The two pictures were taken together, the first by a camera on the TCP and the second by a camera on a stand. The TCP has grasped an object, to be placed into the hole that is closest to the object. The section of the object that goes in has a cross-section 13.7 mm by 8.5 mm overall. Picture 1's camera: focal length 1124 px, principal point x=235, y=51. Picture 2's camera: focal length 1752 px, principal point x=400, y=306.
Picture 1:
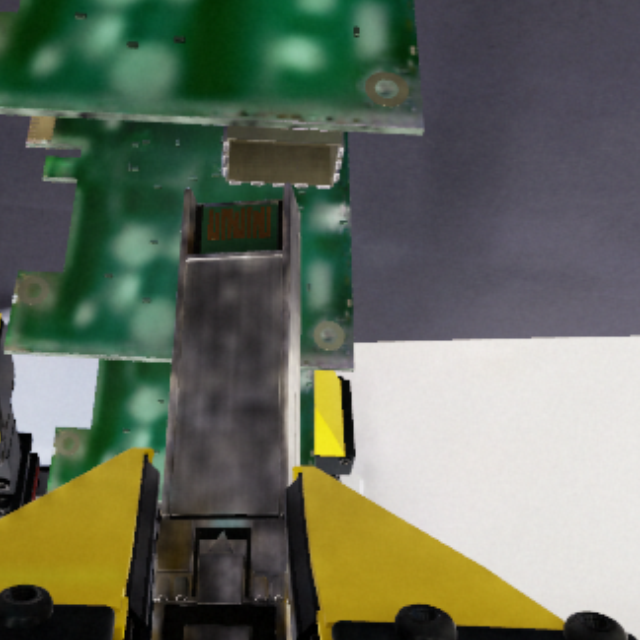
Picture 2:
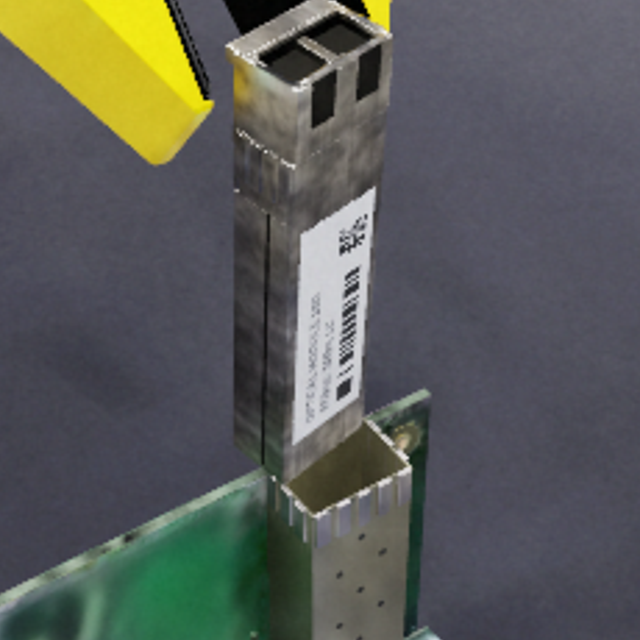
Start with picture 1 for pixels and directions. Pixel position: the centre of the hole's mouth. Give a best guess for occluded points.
x=281, y=163
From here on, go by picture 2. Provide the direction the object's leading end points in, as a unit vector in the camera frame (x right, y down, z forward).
[-0.07, 0.72, 0.69]
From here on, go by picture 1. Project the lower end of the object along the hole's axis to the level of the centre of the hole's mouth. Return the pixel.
x=244, y=154
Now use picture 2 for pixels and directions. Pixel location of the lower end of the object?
x=297, y=438
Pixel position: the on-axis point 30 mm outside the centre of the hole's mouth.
x=341, y=277
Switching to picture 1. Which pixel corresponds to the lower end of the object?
x=243, y=196
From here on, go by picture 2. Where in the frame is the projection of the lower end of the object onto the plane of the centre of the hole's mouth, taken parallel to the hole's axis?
x=298, y=475
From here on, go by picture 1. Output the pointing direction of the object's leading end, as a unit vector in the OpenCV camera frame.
[0.04, -0.81, 0.58]
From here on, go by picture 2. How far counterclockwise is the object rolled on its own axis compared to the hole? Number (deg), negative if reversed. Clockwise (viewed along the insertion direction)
+12
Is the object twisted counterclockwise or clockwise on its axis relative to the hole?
counterclockwise
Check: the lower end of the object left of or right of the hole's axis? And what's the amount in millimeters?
left, 5 mm
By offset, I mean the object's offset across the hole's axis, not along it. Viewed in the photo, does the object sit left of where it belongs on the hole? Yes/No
Yes
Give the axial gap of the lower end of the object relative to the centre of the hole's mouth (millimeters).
6 mm
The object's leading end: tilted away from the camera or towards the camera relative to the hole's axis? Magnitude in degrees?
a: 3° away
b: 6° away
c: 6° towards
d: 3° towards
a
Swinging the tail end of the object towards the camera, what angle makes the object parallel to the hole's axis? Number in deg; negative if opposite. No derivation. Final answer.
-3
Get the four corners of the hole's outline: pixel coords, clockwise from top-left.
x=268, y=465, x=363, y=419, x=409, y=466, x=313, y=515
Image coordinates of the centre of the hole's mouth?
x=338, y=466
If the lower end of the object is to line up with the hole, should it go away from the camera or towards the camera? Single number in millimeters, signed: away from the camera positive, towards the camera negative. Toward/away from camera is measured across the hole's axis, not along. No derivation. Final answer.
+1
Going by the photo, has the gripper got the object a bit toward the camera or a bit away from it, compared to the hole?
A bit toward the camera, 1 mm.
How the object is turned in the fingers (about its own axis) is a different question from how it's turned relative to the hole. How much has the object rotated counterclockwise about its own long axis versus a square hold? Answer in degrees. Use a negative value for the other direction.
+13
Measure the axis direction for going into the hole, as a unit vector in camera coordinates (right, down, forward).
[-0.03, 0.75, 0.66]
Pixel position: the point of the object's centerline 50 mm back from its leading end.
x=312, y=98
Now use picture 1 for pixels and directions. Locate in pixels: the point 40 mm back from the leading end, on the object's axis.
x=230, y=530
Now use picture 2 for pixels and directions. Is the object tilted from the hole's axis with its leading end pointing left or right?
left
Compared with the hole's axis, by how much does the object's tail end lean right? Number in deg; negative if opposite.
+2
